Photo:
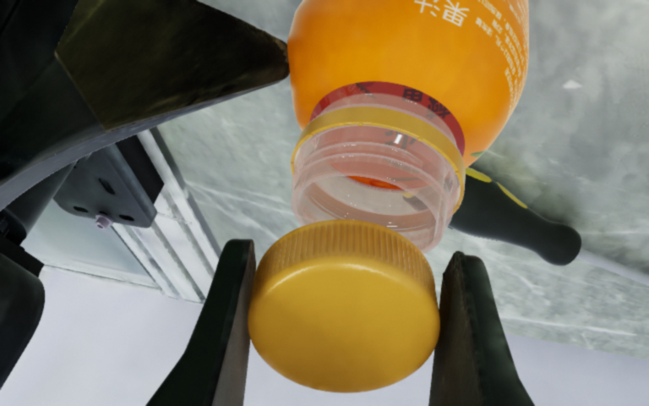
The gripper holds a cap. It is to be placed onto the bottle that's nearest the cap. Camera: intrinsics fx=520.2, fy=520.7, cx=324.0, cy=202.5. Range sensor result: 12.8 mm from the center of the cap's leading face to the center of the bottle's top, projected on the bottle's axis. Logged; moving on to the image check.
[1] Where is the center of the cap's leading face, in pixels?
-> x=343, y=291
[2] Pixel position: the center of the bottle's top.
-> x=365, y=221
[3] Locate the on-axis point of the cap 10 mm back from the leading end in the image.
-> x=343, y=325
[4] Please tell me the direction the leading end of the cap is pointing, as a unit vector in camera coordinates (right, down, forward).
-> [0.04, -0.56, 0.83]
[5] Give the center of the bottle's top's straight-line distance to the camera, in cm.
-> 11.5 cm
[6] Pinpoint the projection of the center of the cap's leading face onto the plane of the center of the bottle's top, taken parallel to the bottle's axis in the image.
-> x=355, y=243
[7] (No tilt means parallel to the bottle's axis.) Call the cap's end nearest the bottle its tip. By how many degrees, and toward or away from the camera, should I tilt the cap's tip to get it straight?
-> 23 degrees, toward the camera.
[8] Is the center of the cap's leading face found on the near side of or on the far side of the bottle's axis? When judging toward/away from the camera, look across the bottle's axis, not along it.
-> far side
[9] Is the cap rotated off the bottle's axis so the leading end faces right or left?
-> left
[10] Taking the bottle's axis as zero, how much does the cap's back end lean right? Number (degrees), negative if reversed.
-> 9
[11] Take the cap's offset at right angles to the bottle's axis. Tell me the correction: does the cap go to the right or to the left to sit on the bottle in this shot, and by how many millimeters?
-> To the right, 0.8 millimeters
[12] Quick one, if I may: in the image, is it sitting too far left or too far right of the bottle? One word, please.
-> left
